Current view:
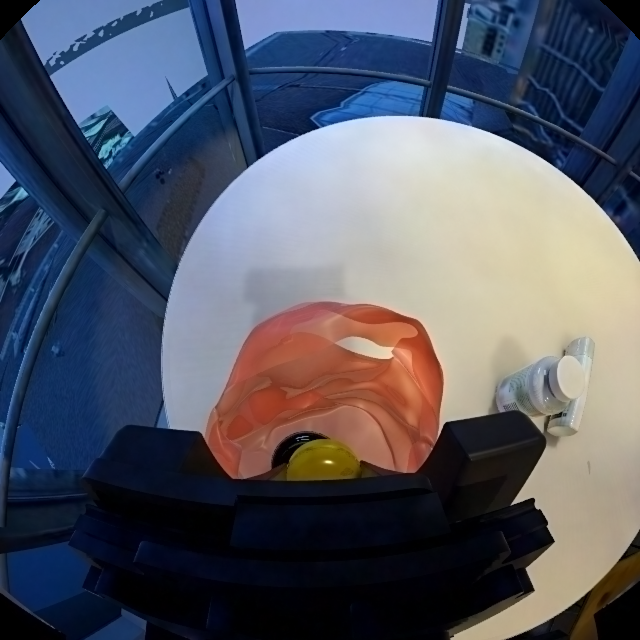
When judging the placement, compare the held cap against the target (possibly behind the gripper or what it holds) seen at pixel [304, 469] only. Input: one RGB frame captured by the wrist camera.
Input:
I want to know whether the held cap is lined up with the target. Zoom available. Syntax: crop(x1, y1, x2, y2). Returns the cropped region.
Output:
crop(240, 370, 410, 540)
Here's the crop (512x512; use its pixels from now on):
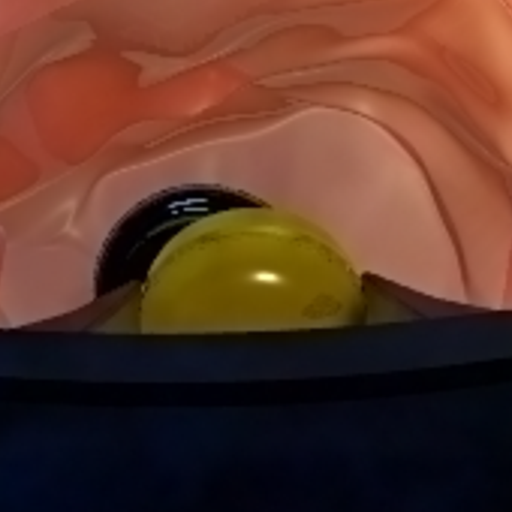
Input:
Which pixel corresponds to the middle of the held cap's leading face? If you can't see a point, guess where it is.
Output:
(252, 307)
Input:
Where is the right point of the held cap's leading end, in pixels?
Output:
(362, 303)
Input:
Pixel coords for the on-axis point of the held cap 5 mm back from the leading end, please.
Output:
(253, 318)
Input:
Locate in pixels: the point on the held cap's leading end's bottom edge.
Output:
(252, 397)
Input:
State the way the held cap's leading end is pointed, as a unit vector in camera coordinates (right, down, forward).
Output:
[0.00, 0.07, 1.00]
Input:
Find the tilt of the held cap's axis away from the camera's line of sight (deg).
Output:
26°
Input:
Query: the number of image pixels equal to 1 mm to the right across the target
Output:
5.1
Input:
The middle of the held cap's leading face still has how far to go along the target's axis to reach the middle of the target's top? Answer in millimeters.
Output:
Can't tell exactly from nearly end-on: probably 7 to 26 mm. A look from the side would help.
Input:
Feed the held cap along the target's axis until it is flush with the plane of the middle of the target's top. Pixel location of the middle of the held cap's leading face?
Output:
(253, 300)
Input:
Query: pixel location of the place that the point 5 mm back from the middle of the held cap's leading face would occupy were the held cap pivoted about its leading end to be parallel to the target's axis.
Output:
(252, 309)
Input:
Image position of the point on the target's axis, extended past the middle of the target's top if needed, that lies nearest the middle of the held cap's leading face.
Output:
(189, 307)
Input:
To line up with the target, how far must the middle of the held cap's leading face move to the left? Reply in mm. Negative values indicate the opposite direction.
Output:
11.5
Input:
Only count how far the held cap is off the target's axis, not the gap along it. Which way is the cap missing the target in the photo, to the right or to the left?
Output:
It's missing it to the right.
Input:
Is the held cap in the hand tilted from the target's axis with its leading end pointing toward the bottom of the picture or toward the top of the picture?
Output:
up
